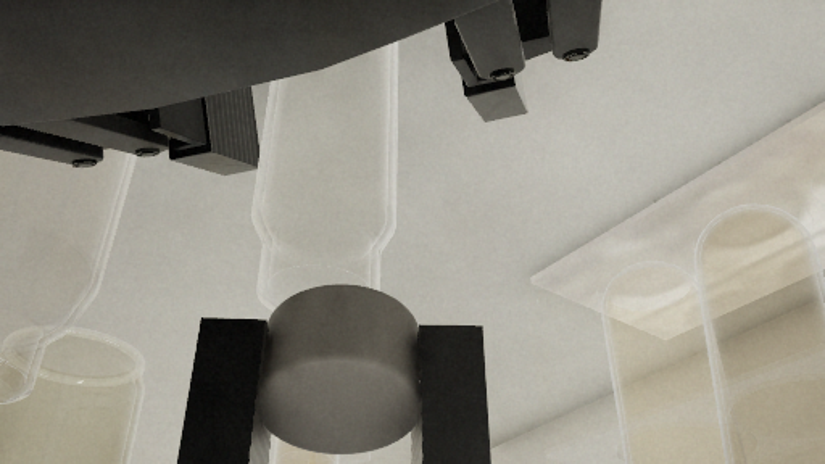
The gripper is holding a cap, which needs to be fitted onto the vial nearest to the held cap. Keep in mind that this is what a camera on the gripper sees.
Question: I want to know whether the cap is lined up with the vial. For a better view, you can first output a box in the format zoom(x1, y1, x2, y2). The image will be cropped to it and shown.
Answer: zoom(160, 164, 460, 464)
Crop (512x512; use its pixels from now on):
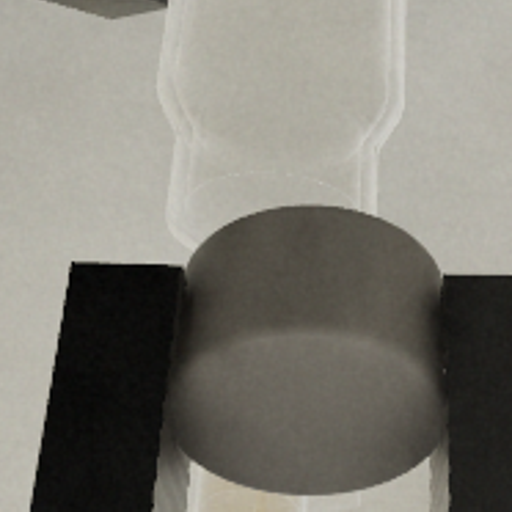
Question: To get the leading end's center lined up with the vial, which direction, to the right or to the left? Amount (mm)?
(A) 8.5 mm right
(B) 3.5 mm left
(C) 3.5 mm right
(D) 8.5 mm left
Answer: B
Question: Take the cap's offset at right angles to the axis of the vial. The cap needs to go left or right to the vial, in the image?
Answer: Left
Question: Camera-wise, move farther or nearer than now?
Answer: Nearer
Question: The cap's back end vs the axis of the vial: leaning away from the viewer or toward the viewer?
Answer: toward
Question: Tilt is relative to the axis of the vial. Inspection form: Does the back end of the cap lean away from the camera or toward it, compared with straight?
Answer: The back end leans 13° toward the camera.
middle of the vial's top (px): [271, 240]
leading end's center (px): [313, 290]
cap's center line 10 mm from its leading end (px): [306, 397]
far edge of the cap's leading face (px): [307, 369]
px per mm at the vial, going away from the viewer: 6.4
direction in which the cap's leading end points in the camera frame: [-0.01, -0.68, 0.74]
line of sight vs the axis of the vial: 61°
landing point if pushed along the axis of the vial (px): [315, 256]
